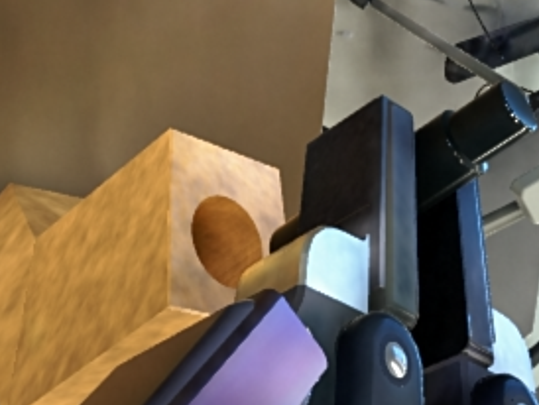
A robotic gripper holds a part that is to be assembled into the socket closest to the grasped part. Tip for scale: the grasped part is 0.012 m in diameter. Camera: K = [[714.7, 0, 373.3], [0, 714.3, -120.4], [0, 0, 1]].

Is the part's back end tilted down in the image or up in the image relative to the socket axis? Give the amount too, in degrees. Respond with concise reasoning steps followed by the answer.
Leading end at [291, 258]
50 mm back along its center line: [490, 123]
If it were straight, that would be at [491, 120]
The difference has a component of 2.1 px down in the image
At about 6.19 px/mm, that's 2.1 / 6.19 = 0.3 mm
Its back end leans asin(0.3 / 50) = 0° that way
=> 0 deg
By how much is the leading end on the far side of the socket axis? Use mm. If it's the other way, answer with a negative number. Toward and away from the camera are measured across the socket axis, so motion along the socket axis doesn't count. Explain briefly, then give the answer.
Leading end at [291, 258], socket at [228, 240]
Gap along the axis ≈ 7.3 mm
Pushed straight in, it lands at [265, 275]
Its miss has a component of 16.7 px away from the camera
Scale that way ≈ 3.63 px/mm
Offset = 16.7 / 3.63 = 4.6 mm
=> +4.6
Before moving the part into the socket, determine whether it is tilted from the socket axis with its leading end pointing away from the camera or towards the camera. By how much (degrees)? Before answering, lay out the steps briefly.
If it were straight, the part would be seen about 52° from end-on
It's seen about 50° from end-on
Its back end leans 52 - 50 = 2° towards the camera, so its leading end points away from the camera
=> Away, 2 deg
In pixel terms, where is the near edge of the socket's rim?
[198, 259]
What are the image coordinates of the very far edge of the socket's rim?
[254, 223]
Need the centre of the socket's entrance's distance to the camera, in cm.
15.8 cm
